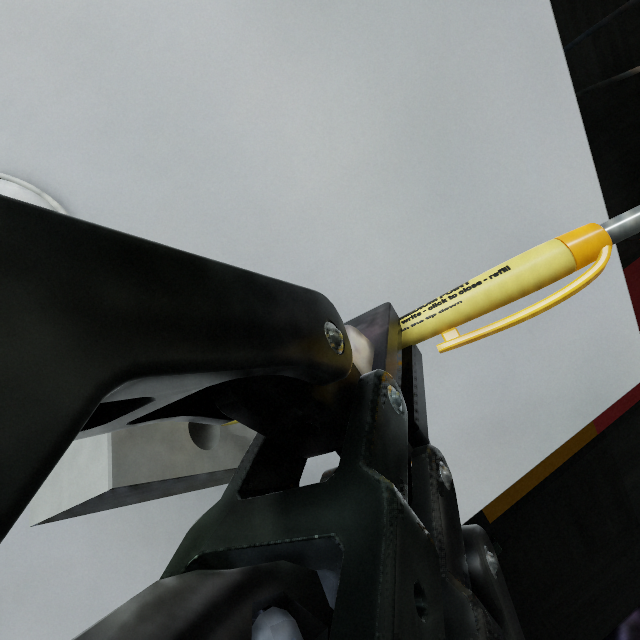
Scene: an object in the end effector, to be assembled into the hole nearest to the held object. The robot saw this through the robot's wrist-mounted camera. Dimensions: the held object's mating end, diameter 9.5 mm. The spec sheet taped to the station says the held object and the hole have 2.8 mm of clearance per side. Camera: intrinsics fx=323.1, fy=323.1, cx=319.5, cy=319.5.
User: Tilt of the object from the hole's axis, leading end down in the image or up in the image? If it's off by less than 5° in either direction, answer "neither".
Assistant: neither
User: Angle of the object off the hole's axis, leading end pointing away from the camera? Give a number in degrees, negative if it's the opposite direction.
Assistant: 1
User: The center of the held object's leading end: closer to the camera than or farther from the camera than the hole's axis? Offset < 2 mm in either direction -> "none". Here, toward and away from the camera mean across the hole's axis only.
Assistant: Farther
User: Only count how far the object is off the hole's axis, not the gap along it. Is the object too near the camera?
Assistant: No
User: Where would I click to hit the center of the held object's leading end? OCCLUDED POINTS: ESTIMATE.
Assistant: [221, 420]
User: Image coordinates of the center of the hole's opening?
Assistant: [204, 429]
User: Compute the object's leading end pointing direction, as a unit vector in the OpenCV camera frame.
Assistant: [-0.83, 0.46, 0.32]
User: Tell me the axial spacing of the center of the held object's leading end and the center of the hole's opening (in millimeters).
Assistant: 4.8 mm
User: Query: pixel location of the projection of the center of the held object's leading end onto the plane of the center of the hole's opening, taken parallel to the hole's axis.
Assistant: [212, 425]
